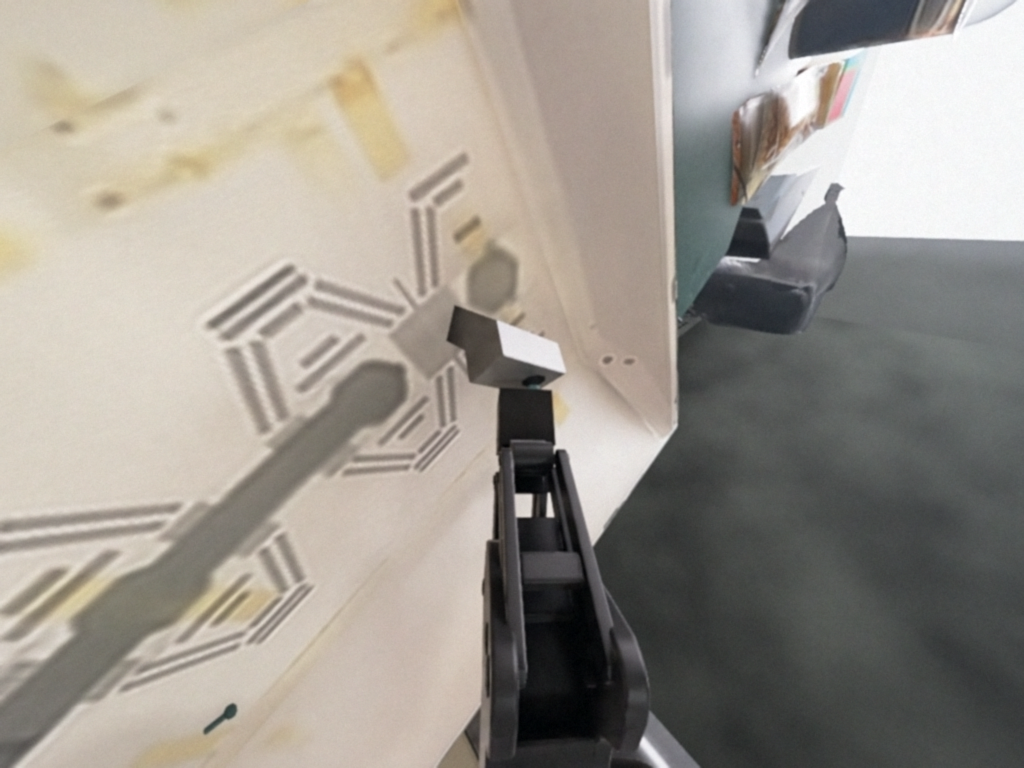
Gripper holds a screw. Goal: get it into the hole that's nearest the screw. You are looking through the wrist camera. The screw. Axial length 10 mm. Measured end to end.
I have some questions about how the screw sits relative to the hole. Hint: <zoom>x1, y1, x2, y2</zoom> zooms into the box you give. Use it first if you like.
<zoom>490, 330, 590, 430</zoom>
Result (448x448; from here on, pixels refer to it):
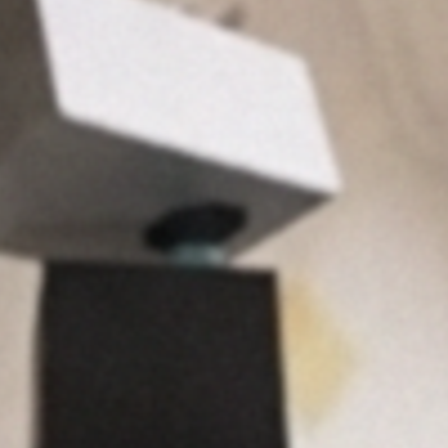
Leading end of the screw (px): (197, 250)
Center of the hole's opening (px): (195, 229)
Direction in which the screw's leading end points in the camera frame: [0.09, -0.93, 0.37]
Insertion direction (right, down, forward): [-0.18, -0.88, 0.44]
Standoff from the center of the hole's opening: 2.2 mm
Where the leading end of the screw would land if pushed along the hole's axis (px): (192, 228)
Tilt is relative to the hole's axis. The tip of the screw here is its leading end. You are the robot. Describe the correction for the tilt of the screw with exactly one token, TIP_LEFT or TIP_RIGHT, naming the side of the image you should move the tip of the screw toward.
TIP_LEFT
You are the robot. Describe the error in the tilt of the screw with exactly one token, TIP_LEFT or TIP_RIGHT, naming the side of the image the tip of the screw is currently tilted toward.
TIP_RIGHT
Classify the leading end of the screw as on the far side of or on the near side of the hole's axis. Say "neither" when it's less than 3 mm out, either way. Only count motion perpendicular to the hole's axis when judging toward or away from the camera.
neither
